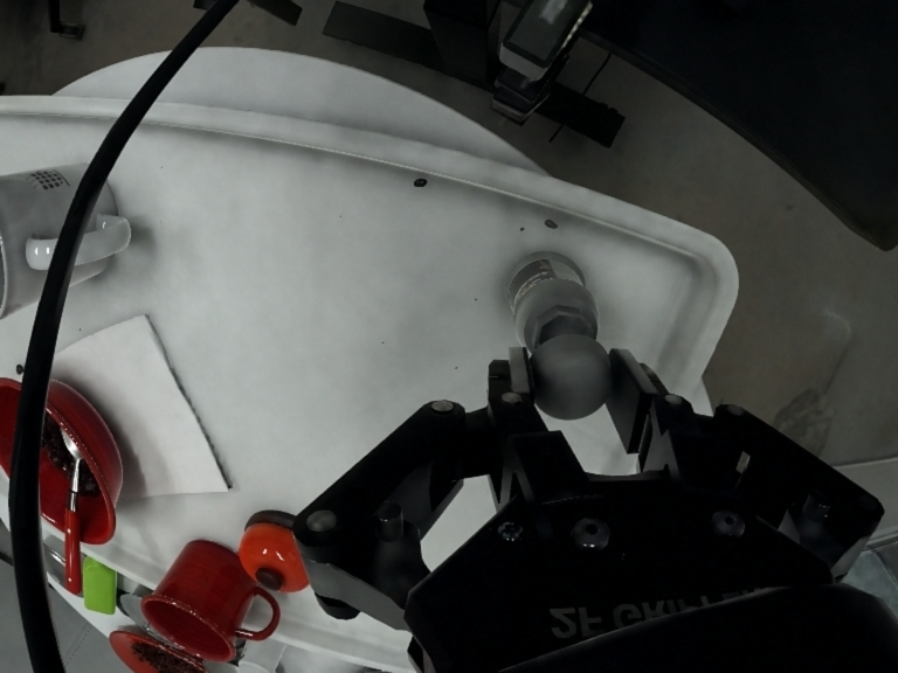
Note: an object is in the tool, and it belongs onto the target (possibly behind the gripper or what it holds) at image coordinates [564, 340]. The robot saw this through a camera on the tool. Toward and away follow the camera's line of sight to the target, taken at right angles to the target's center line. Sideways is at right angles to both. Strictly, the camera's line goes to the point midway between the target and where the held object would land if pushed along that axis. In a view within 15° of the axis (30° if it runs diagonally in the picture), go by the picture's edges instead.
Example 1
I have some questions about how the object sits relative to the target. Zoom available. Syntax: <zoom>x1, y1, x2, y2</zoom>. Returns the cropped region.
<zoom>500, 280, 670, 450</zoom>
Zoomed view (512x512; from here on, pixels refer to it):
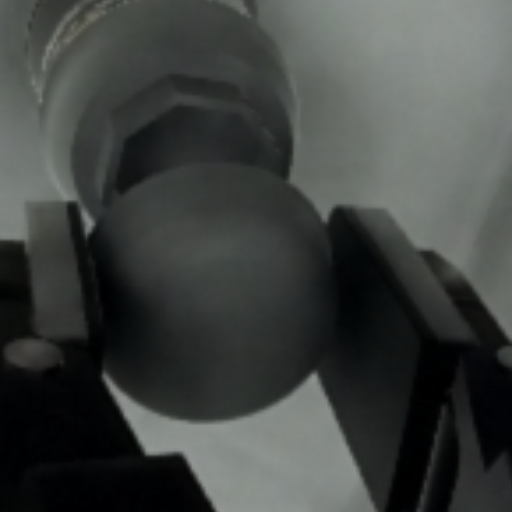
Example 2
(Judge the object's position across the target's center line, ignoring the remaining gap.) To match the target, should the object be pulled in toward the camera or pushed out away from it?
Pulled in
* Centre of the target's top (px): [193, 180]
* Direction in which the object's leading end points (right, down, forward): [0.07, -0.48, 0.88]
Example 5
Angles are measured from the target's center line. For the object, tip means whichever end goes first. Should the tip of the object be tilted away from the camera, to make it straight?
Yes
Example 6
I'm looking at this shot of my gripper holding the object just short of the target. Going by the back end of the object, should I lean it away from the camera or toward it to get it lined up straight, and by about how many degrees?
Toward the camera, 6°
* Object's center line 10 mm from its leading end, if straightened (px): [218, 317]
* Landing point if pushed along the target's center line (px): [180, 204]
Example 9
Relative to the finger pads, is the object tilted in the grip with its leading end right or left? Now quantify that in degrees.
0°
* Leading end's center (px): [205, 277]
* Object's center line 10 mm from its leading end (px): [217, 325]
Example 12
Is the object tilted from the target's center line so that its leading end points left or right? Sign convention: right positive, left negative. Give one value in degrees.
2
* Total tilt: 6°
